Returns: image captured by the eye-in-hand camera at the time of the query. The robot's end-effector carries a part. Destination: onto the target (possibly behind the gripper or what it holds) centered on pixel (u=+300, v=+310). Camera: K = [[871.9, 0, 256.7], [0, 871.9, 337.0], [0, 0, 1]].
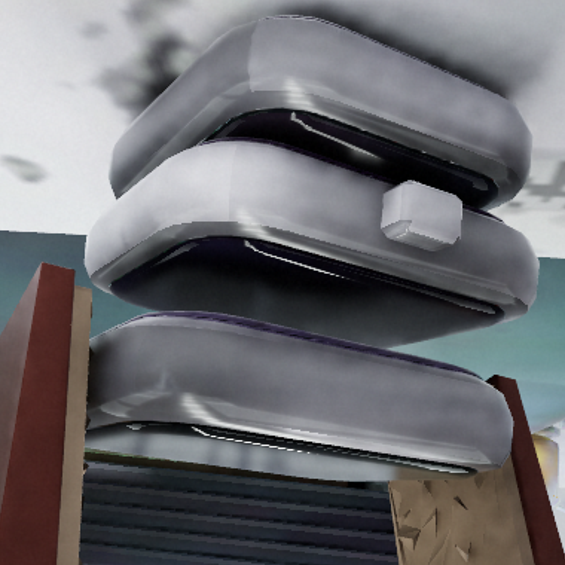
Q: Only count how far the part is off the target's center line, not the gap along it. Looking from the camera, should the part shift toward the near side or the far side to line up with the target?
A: Far side
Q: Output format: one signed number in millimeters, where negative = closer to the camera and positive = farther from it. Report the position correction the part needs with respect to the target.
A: 2
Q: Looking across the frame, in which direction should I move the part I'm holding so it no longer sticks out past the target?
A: To the right.
